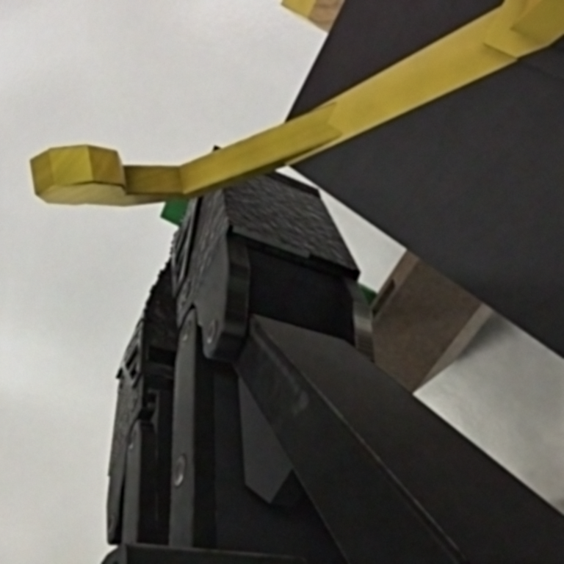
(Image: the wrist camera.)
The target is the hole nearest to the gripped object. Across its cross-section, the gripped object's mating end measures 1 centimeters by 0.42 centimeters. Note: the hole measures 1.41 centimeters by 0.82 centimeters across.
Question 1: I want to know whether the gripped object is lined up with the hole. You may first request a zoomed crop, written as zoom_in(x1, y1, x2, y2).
zoom_in(330, 260, 440, 370)
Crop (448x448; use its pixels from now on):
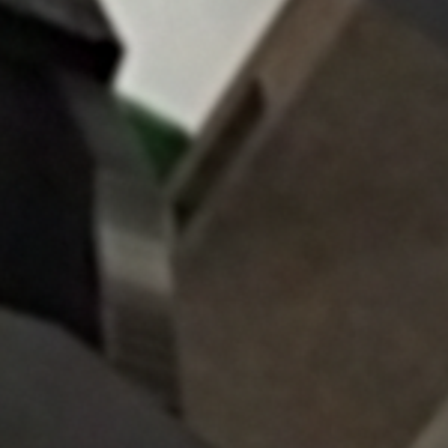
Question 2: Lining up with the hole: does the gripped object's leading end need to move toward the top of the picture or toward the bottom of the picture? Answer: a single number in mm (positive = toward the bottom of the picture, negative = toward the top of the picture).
-3.8
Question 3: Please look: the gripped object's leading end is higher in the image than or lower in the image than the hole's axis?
Lower
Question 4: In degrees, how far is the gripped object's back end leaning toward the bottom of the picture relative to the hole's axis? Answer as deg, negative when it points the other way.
0.7
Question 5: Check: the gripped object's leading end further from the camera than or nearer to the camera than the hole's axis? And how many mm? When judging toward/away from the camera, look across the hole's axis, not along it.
5.1 mm further
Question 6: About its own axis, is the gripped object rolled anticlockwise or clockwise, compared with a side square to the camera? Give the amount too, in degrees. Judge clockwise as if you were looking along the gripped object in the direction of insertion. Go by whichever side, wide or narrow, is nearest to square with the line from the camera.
24.1° clockwise
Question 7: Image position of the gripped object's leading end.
(163, 182)
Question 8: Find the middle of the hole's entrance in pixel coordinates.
(216, 158)
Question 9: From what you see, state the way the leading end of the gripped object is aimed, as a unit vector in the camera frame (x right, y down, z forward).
[0.89, 0.45, 0.09]
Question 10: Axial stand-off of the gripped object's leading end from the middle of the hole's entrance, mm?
1.6 mm
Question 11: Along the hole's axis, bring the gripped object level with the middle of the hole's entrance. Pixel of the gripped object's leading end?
(179, 190)
